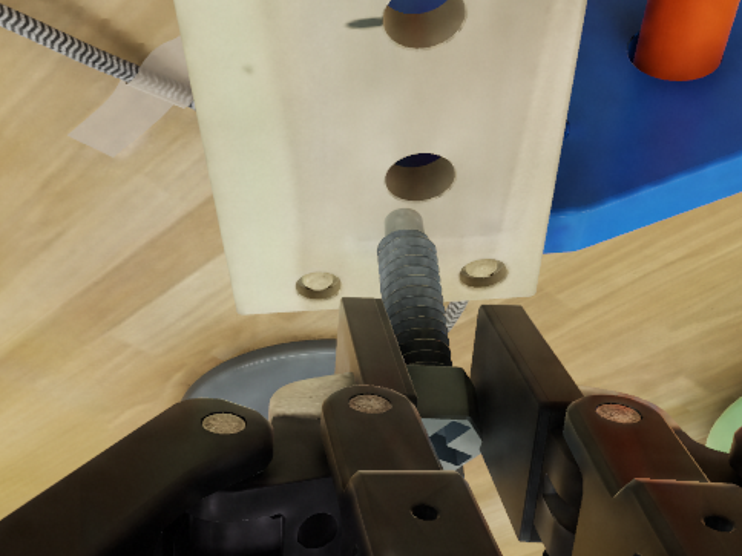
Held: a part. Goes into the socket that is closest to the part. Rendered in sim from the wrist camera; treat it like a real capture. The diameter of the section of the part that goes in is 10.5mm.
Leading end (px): (402, 220)
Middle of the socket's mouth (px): (420, 178)
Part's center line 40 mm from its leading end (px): (422, 388)
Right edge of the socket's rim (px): (455, 173)
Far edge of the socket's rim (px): (422, 201)
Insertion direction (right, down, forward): [0.03, -0.80, 0.61]
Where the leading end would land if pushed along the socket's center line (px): (396, 168)
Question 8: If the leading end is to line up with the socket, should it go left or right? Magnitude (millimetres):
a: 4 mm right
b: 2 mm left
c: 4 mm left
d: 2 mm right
a
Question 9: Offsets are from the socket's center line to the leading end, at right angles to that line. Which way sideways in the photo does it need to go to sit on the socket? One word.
right
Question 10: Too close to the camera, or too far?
Too close.
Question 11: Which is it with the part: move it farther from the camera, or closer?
Move it farther from the camera, 4 mm.
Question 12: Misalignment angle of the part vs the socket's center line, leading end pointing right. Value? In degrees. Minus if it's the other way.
0
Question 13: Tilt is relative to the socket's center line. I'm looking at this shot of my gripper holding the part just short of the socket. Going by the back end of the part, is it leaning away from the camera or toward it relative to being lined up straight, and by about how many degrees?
Toward the camera, 3°
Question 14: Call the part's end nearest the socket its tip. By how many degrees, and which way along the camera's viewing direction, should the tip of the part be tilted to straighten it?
3° toward the camera
